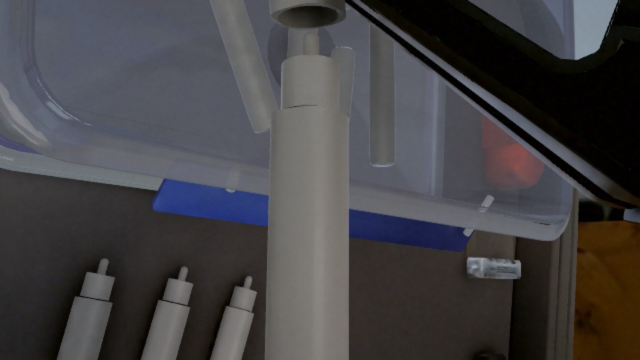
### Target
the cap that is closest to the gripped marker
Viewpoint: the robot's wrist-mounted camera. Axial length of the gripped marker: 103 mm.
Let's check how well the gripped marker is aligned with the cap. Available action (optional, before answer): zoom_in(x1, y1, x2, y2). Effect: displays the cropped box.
zoom_in(160, 0, 490, 330)
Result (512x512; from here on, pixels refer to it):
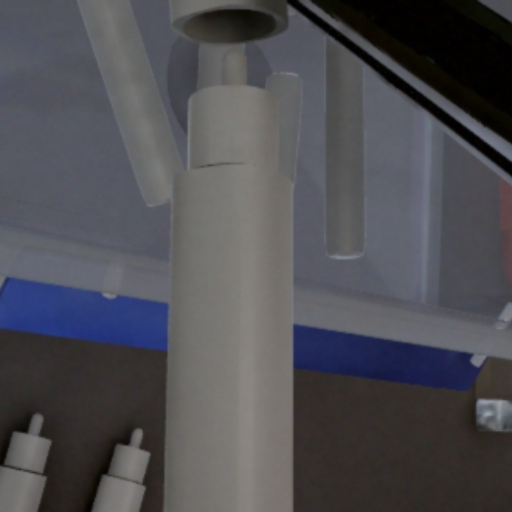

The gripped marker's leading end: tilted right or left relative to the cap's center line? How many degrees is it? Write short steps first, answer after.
Leading end at (234, 50)
50 mm back along its center line: (228, 493)
If it were straight, that would be at (257, 486)
The difference has a component of 28.5 px left
At about 9.14 px/mm, that's 28.5 / 9.14 = 3.1 mm
Its rear end leans asin(3.1 / 50) = 4° that way, so its leading end points right
Answer: Right, 4 deg

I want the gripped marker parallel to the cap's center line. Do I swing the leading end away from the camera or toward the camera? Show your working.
If it were straight, the gripped marker would be seen about 72° from end-on
It's seen about 66° from end-on
Its rear end leans 72 - 66 = 6° toward the camera, so its leading end points away from the camera
Answer: Toward

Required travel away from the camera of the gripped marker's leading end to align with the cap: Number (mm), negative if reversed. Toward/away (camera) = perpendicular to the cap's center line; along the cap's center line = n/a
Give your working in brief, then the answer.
Leading end at (234, 50), cap at (230, 26)
Gap along the axis ≈ 2.9 mm
Pushed straight in, it lands at (233, 25)
Its miss has a component of 0.7 px toward the camera
Scale that way ≈ 3.05 px/mm
Offset = 0.7 / 3.05 = 0.2 mm
Answer: 0.2
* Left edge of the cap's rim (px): (182, 29)
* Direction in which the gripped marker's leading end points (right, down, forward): [0.01, -0.99, 0.16]
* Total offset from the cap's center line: 0.4 mm
